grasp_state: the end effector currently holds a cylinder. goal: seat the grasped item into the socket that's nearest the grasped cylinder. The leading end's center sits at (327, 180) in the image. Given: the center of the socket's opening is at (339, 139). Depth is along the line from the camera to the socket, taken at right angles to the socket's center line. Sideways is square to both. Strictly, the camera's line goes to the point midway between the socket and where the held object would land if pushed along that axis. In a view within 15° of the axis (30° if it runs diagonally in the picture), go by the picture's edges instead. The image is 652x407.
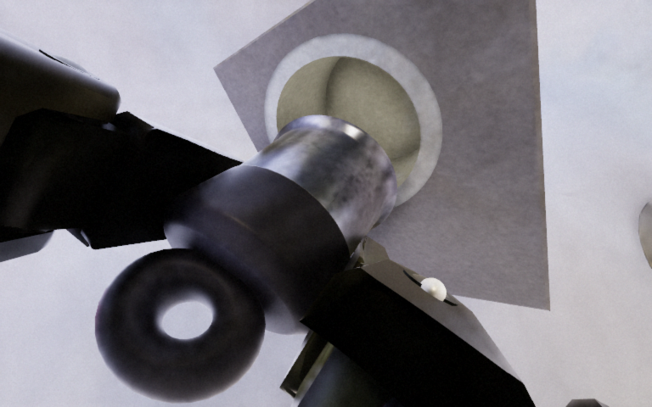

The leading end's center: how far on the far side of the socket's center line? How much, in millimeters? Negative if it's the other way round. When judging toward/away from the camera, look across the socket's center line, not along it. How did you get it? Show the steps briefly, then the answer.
Leading end at (327, 180), socket at (339, 139)
Gap along the axis ≈ 3.0 mm
Pushed straight in, it lands at (332, 175)
Its miss has a component of 29.1 px away from the camera
Scale that way ≈ 2.6 px/mm
Offset = 29.1 / 2.6 = 11.2 mm
Answer: 11.2
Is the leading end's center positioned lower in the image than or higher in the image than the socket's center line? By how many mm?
6.3 mm lower
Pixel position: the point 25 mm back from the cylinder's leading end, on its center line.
(276, 232)
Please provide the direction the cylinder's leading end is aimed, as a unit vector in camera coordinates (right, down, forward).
[0.50, -0.56, 0.66]
